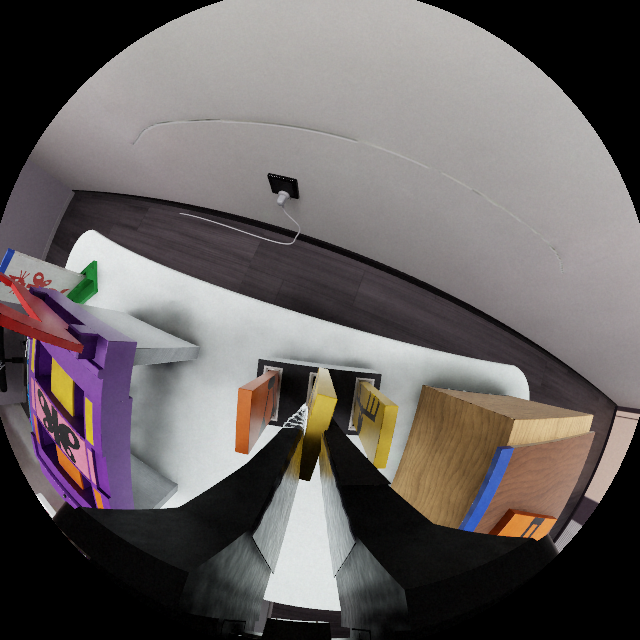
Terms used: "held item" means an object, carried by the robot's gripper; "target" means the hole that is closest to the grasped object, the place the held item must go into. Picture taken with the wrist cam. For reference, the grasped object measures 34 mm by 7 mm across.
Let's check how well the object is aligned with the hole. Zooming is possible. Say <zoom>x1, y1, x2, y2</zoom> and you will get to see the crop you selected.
<zoom>260, 340, 420, 500</zoom>
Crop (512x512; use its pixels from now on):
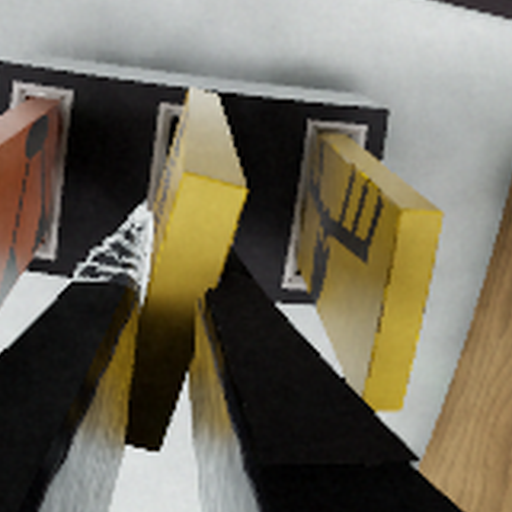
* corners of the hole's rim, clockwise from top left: (166,111), (212,117), (192,272), (147,267)
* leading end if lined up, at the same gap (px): (179,194)
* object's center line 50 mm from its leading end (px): (178,220)
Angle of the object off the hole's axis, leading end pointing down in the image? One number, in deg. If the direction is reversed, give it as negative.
+1
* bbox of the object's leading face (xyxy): [147, 86, 219, 233]
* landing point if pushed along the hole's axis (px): (183,160)
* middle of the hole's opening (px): (179,194)
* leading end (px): (183,161)
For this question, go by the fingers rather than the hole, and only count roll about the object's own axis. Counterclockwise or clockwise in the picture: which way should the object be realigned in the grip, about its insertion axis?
counterclockwise
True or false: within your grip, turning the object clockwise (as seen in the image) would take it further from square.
True
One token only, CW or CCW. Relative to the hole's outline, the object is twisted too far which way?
CW
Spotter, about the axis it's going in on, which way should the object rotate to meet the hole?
Counterclockwise
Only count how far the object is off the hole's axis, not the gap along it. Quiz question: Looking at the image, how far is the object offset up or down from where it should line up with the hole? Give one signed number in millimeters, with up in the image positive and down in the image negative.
+8.0 mm
